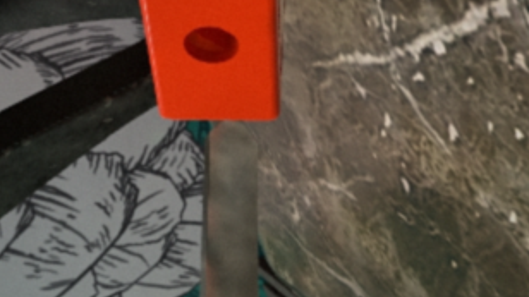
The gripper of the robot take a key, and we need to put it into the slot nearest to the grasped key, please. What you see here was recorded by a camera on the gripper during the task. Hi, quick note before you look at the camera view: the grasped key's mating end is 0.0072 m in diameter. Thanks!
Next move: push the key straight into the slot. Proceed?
No. Swing the key's tail end 3 deg left, pivoting on its leading end. Shift the key 3.9 mm left. Then slide it straight in.

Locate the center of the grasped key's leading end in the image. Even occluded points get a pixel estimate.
(231, 124)

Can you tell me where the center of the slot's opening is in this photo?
(211, 45)

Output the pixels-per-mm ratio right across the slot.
6.7

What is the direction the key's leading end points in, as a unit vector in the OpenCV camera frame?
[0.00, -0.75, 0.66]

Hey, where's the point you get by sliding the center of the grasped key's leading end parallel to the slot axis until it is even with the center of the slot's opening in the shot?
(237, 46)
